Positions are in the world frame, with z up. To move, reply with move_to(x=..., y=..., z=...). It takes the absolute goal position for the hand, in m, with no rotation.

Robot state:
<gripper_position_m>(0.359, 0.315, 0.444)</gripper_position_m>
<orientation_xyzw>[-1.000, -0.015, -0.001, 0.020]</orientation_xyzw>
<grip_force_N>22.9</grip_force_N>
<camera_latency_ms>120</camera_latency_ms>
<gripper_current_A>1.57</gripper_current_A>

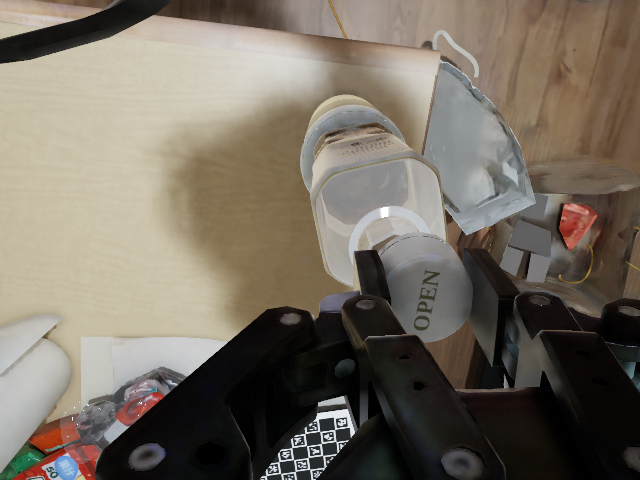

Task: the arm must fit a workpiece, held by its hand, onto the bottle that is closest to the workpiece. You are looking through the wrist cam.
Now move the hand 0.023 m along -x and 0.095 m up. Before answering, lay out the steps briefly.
Now at (0.359, 0.315, 0.444)
Move by (-0.023, 0.000, 0.095)
x: 0.359 - 0.023 = 0.336
y: 0.315 + 0.000 = 0.315
z: 0.444 + 0.095 = 0.539
Answer: move_to(x=0.336, y=0.315, z=0.539)
